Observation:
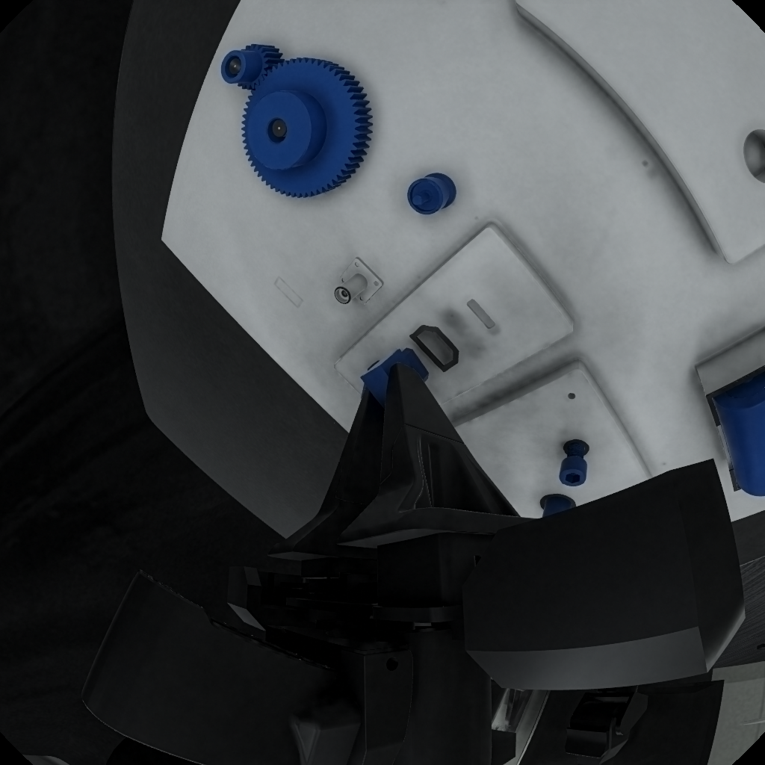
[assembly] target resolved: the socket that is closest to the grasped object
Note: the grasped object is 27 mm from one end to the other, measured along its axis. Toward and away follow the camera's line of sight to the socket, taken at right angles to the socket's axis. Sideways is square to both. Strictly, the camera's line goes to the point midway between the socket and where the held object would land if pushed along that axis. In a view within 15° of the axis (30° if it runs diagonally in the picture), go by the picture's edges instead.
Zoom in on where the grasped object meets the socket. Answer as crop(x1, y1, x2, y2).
crop(350, 320, 470, 440)
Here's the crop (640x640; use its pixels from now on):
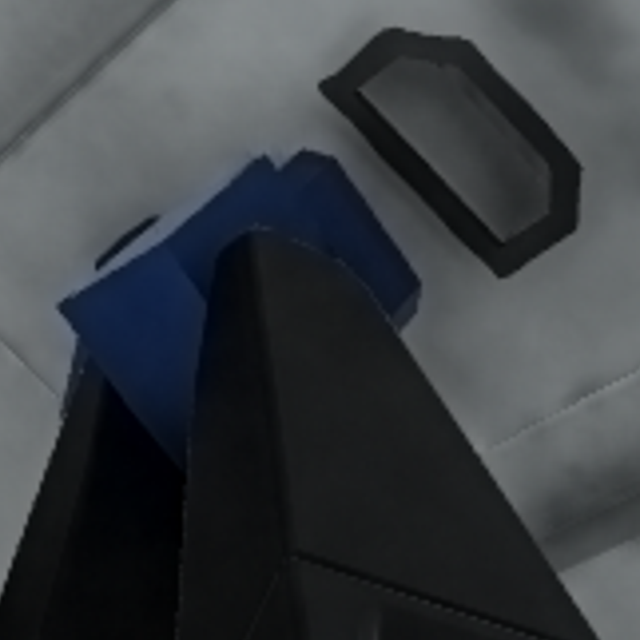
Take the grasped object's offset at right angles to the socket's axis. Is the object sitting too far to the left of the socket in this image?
Yes
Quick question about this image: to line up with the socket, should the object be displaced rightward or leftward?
It should be displaced rightward.
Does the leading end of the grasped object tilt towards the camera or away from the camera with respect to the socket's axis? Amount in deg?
away, 7.6°
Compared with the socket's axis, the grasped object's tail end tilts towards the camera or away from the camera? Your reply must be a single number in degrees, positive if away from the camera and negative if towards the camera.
-7.6
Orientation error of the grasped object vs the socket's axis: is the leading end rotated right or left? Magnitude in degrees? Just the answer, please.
right, 5.7°
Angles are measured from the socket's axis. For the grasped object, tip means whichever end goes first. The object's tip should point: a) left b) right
a
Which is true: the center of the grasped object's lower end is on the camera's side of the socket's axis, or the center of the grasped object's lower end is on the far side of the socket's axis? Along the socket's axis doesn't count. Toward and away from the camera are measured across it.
far side
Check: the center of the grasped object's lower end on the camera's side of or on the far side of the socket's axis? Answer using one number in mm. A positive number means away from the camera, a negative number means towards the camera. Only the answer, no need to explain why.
8.7
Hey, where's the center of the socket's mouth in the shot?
(465, 144)
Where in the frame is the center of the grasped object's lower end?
(344, 239)
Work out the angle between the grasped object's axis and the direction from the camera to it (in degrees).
35.8°
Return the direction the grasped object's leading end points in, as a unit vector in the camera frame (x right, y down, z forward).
[0.48, -0.45, 0.75]
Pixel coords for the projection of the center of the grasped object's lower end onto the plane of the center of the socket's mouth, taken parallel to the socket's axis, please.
(383, 184)
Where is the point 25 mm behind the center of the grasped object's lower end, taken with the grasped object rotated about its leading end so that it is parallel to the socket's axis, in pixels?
(212, 429)
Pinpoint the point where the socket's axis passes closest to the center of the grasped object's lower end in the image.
(428, 200)
